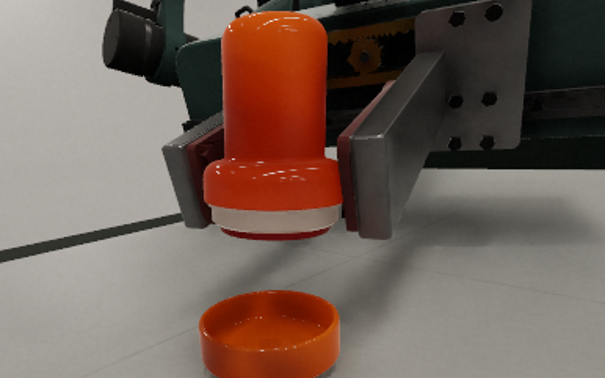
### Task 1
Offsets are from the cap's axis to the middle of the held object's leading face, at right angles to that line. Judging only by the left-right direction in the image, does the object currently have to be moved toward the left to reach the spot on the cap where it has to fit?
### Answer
Yes

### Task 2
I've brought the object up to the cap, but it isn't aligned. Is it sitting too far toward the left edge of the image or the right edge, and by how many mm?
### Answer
The right edge, 2.3 mm

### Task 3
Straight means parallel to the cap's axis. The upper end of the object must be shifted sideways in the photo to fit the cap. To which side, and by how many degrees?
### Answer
Left, 3°

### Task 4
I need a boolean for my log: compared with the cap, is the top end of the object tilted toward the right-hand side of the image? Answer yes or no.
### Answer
yes

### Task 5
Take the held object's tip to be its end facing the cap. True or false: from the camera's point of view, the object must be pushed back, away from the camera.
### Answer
False

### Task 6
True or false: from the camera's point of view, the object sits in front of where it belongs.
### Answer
False

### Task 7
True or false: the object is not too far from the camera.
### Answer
False
